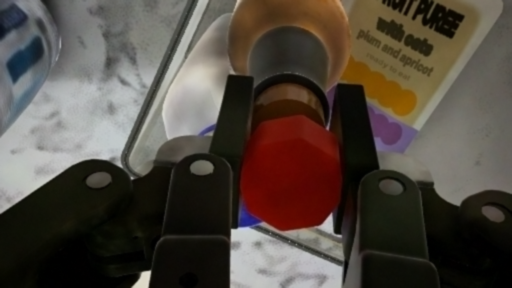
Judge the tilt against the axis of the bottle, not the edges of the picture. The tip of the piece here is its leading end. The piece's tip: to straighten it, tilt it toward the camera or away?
Toward, by 4°.
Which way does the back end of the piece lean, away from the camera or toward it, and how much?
Toward the camera, 4 degrees.
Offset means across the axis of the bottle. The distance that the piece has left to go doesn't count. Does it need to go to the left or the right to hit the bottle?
left
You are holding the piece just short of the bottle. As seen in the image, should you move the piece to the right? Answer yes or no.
No
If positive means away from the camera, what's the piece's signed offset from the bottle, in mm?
+0.6 mm
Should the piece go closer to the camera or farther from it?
Closer
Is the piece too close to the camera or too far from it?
Too far
